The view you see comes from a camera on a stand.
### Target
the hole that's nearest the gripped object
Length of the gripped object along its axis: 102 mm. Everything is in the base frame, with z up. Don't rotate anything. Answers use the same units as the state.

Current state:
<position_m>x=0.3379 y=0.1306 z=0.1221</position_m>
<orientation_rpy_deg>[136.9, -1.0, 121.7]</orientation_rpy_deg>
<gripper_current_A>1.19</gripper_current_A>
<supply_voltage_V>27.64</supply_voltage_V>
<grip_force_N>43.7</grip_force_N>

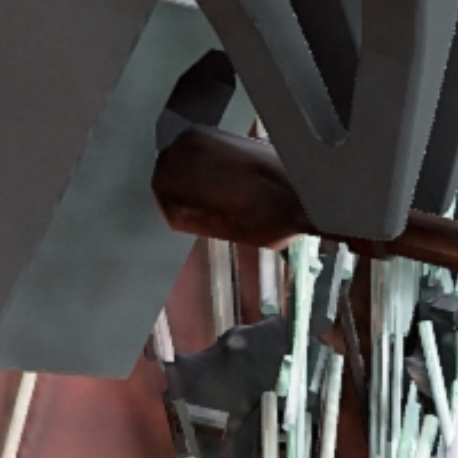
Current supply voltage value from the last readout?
27.64 V
